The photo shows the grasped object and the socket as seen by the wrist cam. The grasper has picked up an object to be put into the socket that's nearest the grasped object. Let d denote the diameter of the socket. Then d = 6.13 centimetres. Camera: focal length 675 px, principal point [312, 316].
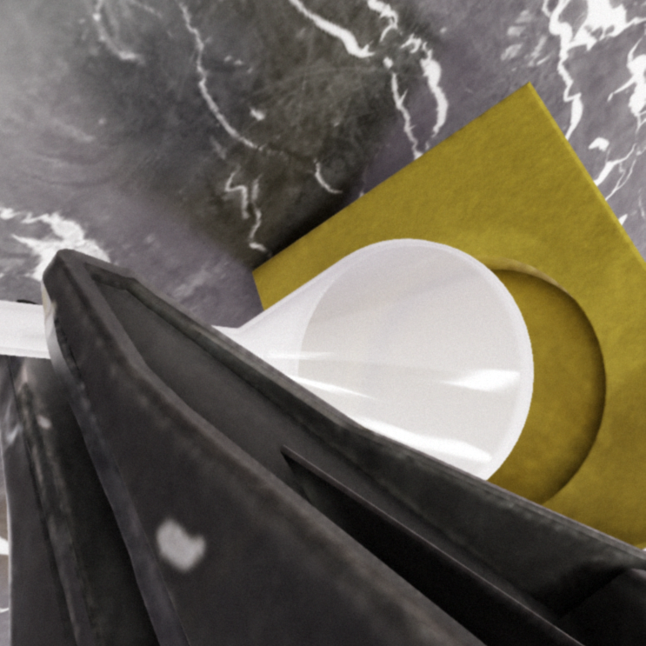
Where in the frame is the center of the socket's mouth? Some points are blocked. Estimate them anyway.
[461, 384]

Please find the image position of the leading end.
[401, 371]

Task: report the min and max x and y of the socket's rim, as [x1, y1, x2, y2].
[345, 255, 605, 525]

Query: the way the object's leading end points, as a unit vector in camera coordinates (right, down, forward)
[0.58, 0.12, 0.81]

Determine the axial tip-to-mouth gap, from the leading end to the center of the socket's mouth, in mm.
7.7

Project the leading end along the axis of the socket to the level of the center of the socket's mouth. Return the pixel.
[415, 376]

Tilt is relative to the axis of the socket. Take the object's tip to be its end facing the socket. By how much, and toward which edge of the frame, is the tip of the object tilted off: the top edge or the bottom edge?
7° toward the top edge

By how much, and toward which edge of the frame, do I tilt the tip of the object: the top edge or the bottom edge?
7° toward the bottom edge

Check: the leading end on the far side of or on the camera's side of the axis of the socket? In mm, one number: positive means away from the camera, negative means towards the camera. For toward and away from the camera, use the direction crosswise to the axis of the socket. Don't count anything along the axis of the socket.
11.2
